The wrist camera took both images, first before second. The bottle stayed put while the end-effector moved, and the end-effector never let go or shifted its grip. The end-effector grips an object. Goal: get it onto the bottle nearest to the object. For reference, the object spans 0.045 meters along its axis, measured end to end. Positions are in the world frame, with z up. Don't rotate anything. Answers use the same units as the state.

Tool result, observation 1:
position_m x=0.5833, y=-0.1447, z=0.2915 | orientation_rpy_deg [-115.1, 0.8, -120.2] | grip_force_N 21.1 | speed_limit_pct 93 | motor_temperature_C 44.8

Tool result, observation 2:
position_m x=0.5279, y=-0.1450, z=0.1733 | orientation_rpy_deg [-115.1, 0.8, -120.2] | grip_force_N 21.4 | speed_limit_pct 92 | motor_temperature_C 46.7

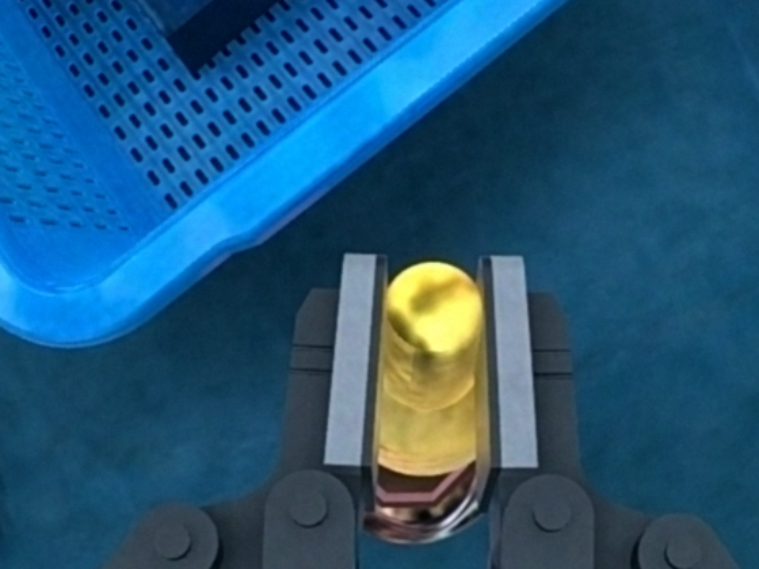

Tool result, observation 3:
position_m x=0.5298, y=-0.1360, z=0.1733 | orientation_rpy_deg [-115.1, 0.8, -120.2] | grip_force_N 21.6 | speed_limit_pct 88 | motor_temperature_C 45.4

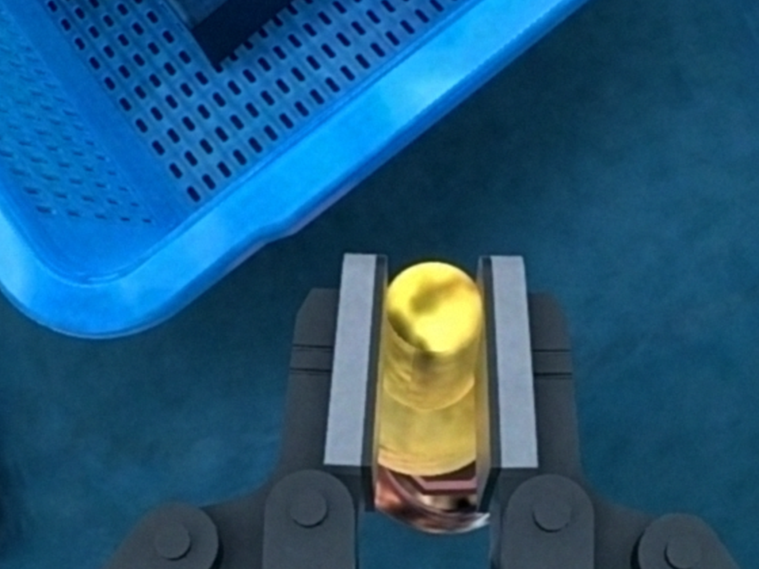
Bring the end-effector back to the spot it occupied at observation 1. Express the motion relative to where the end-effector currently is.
x=0.0535, y=-0.0087, z=0.1182
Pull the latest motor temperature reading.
45.4 C
